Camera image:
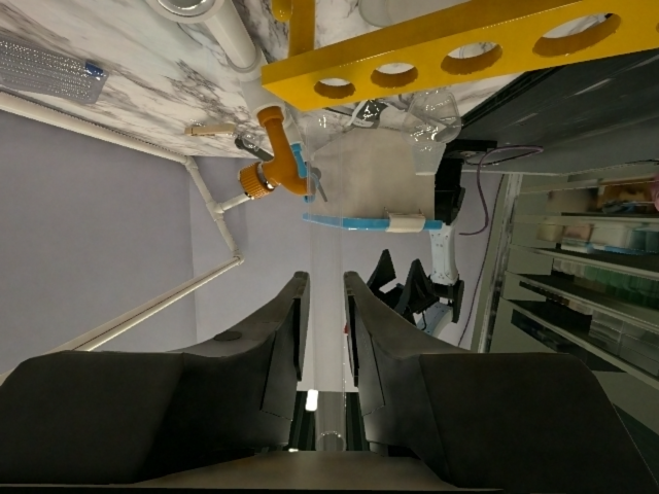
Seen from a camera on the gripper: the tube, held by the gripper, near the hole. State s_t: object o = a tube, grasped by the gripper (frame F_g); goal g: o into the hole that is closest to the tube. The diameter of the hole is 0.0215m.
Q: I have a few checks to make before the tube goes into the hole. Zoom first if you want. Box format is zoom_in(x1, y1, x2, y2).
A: zoom_in(240, 60, 440, 260)
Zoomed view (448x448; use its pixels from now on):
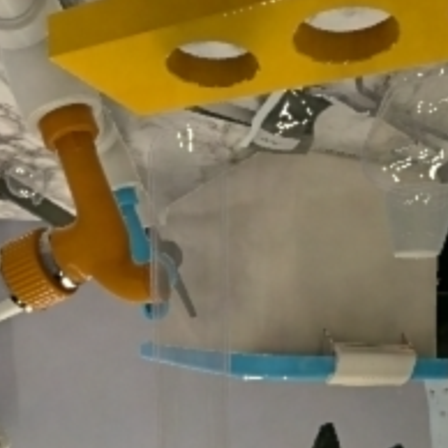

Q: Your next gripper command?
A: Tilt the tube's back end 4° to the left and 2° away from the viewer, pivoting on its leading end. Shift the tube 0.6 cm to the right. Then slide it straight in.

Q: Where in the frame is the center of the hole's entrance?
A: (212, 66)

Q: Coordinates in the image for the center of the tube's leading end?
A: (186, 123)

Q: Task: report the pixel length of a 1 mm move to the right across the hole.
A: 4.2

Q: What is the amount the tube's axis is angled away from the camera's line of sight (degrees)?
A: 68°

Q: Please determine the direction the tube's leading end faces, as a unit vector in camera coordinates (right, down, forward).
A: [-0.02, -0.99, -0.11]

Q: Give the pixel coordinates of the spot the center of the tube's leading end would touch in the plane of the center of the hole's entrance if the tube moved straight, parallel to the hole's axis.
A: (188, 66)

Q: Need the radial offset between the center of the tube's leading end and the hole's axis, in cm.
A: 0.6 cm
